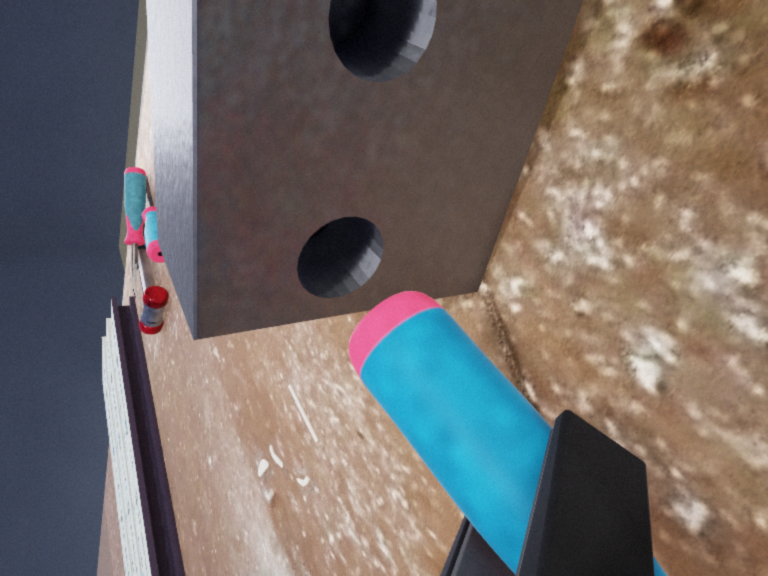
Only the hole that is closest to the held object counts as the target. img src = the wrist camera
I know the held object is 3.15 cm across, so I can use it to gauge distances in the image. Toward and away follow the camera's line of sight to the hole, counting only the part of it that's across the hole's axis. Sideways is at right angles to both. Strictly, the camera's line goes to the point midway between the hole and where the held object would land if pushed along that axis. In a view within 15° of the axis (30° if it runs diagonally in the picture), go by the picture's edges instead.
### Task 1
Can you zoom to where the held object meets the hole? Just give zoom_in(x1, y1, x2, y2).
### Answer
zoom_in(210, 150, 600, 540)
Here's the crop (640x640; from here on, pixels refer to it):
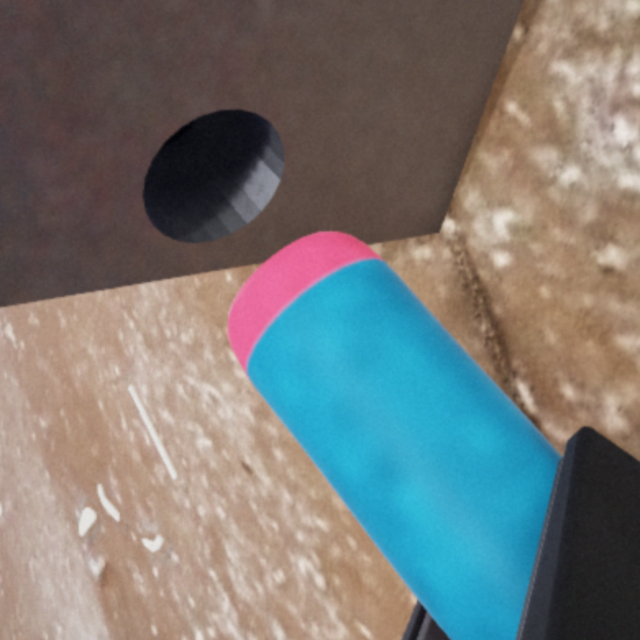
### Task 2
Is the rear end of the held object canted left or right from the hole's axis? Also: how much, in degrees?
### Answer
right, 1 degree
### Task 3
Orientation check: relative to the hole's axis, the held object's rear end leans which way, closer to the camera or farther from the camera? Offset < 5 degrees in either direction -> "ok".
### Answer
farther
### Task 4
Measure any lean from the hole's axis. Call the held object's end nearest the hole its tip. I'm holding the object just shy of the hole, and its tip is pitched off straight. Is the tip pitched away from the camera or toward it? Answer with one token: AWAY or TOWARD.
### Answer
TOWARD
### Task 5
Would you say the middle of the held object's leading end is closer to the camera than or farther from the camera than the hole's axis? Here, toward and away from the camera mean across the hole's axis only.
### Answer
farther
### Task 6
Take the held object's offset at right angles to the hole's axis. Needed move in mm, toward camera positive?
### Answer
0.8 mm
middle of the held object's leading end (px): (285, 281)
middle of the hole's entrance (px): (216, 179)
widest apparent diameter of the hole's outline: 156 px
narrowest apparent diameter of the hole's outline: 116 px
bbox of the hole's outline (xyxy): [142, 109, 284, 243]
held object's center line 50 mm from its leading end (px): (474, 507)
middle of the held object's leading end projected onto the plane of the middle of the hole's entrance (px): (210, 187)
